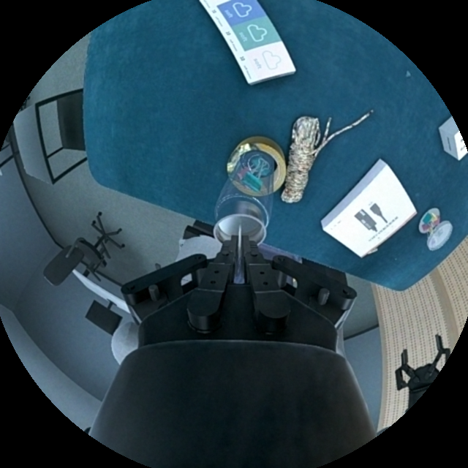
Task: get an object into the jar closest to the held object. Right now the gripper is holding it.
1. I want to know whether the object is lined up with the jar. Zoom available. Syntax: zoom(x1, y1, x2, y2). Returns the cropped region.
zoom(190, 180, 310, 300)
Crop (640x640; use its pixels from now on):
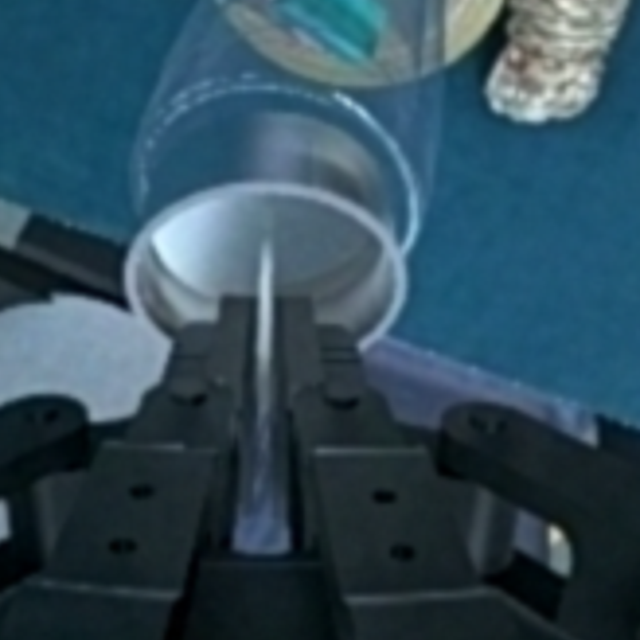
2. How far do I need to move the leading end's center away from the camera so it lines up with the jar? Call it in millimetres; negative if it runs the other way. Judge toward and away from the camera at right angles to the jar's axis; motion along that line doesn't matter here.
4.2
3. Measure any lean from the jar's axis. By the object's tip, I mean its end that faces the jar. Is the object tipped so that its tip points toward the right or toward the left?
Its tip points toward the left.
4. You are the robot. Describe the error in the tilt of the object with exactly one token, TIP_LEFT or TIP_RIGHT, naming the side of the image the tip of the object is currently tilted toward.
TIP_LEFT
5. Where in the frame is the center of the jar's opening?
(273, 205)
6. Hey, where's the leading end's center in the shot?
(266, 208)
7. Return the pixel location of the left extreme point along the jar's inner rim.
(145, 169)
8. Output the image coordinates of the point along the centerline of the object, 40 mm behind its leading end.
(264, 372)
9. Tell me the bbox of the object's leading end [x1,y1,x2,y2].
[145, 111, 388, 288]
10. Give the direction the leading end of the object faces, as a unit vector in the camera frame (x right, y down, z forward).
[0.04, -0.74, 0.67]
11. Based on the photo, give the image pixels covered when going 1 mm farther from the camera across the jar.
3.8
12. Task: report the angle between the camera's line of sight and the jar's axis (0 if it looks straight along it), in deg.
40°
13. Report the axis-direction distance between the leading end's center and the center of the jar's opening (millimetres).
6.3 mm
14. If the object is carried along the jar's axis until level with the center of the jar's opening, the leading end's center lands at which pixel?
(272, 188)
